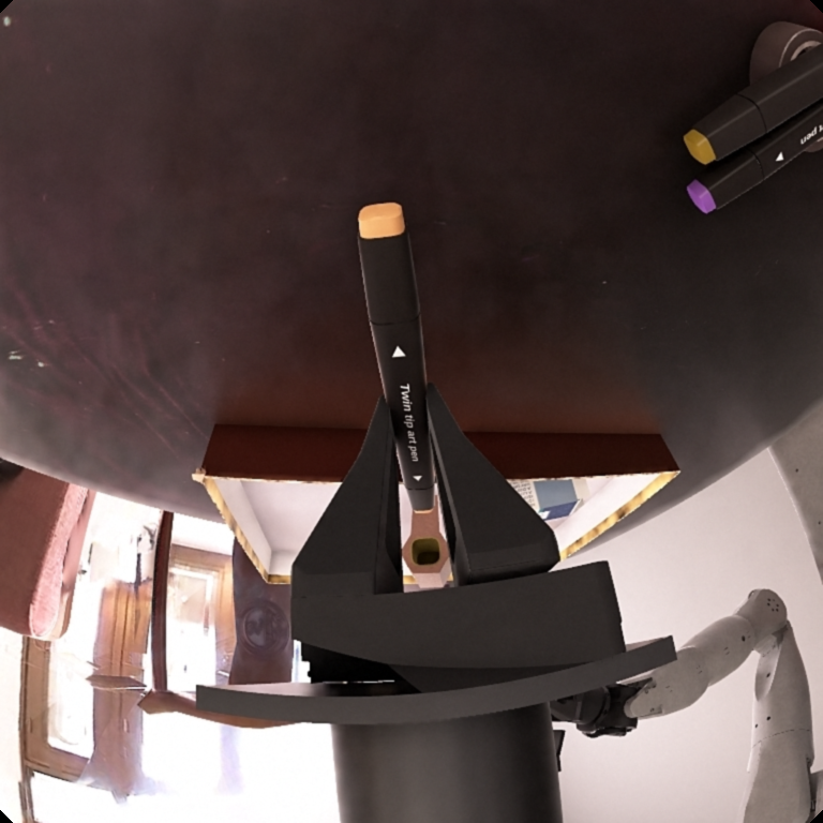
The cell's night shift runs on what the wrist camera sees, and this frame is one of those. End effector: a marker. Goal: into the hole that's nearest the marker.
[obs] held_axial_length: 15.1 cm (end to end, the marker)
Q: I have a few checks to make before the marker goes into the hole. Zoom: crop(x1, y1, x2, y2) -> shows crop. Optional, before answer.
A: crop(350, 400, 520, 570)
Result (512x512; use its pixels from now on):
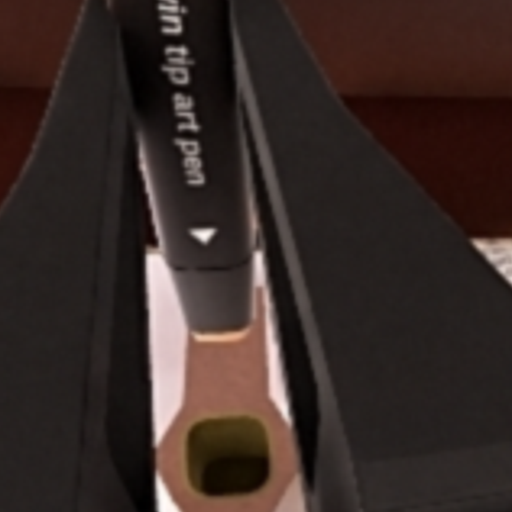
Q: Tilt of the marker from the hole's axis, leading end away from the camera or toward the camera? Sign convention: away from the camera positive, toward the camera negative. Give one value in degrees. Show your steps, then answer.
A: If it were straight, the marker would be seen about 24° from end-on
It's seen about 27° from end-on
Its back end leans 27 - 24 = 3° away from the camera, so its leading end points toward the camera
Final answer: -3
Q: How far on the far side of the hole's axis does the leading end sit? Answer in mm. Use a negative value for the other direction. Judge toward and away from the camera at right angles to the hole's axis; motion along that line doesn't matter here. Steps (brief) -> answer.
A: Leading end at [220, 315], hole at [227, 455]
Gap along the axis ≈ 89.8 mm
Pushed straight in, it lands at [256, 459]
Its miss has a component of 11.7 px toward the camera
Scale that way ≈ 3.89 px/mm
Offset = 11.7 / 3.89 = 3.0 mm
Final answer: -3.0
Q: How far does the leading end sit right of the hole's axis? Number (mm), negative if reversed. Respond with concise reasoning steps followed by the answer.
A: Leading end at [220, 315], hole at [227, 455]
Gap along the axis ≈ 89.8 mm
Pushed straight in, it lands at [256, 459]
Its miss has a component of 26.7 px right
Scale that way ≈ 4.17 px/mm
Offset = 26.7 / 4.17 = 6.4 mm
Final answer: 6.4
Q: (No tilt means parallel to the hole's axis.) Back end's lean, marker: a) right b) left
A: a
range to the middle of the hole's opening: 29.2 cm
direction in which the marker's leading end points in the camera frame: [0.09, 0.64, 0.76]
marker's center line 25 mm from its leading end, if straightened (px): [204, 252]
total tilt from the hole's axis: 4 degrees
